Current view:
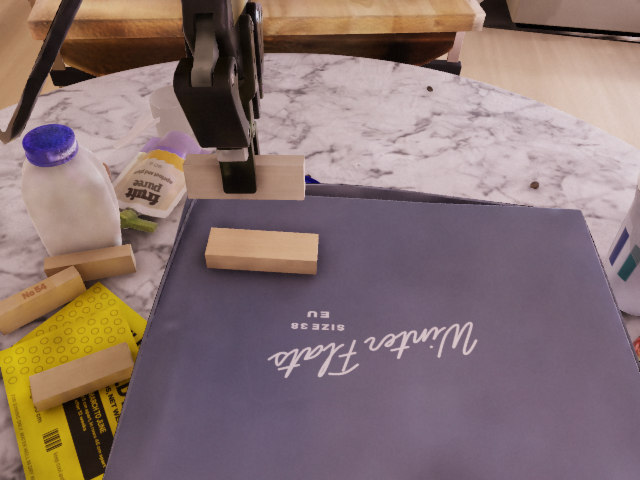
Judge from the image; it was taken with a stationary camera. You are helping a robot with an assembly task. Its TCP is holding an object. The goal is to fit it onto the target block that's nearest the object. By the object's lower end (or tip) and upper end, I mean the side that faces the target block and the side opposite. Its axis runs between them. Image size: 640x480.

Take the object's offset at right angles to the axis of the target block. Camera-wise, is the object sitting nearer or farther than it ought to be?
farther
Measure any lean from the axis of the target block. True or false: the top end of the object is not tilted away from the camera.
False
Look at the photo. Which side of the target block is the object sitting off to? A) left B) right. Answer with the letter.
A
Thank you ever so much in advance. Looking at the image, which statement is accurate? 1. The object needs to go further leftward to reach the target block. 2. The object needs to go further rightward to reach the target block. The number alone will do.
2
